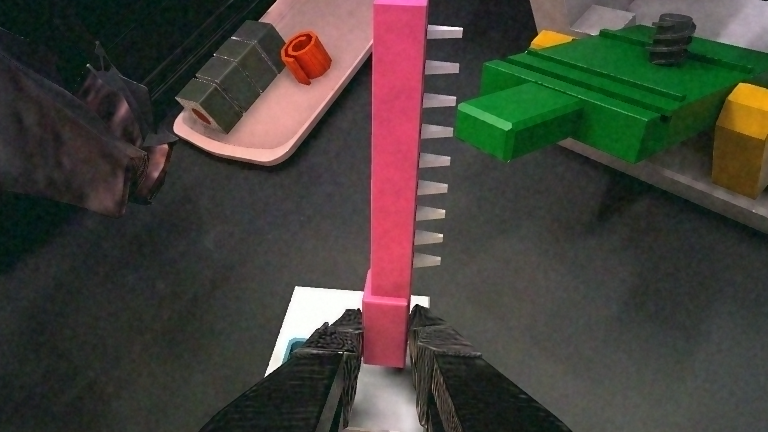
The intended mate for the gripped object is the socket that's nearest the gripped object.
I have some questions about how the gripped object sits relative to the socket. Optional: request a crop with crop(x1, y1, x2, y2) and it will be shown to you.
crop(190, 82, 540, 432)
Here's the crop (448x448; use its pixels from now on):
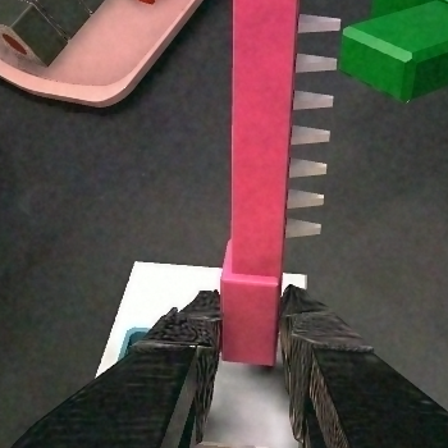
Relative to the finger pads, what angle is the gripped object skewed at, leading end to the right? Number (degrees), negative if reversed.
0
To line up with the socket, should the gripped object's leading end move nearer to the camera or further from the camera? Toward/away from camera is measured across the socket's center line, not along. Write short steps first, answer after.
Leading end at [250, 342], socket at [156, 361]
Gap along the axis ≈ 11.6 mm
Pushed straight in, it lands at [249, 377]
Its miss has a component of 19.8 px nearer to the camera
Scale that way ≈ 3.38 px/mm
Offset = 19.8 / 3.38 = 5.9 mm
So: Further
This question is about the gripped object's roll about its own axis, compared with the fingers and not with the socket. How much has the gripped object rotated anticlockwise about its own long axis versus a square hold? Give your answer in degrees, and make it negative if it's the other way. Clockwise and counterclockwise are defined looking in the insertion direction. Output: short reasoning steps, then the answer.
Across its leading end, its midline runs from [224, 339] to [277, 344]
Square in the fingers, that would run from [223, 341] to [277, 343]
So it's rolled about 5° clockwise
So: -5
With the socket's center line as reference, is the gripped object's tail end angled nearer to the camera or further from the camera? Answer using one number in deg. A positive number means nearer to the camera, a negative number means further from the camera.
-1
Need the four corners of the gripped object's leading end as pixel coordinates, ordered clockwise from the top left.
[228, 317], [279, 322], [275, 369], [219, 364]
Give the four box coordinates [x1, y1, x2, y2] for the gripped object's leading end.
[219, 317, 279, 369]
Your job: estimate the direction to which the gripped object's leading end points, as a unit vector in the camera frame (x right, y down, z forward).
[-0.02, 0.84, 0.54]
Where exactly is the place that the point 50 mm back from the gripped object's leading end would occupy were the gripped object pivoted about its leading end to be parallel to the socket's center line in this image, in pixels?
[257, 151]
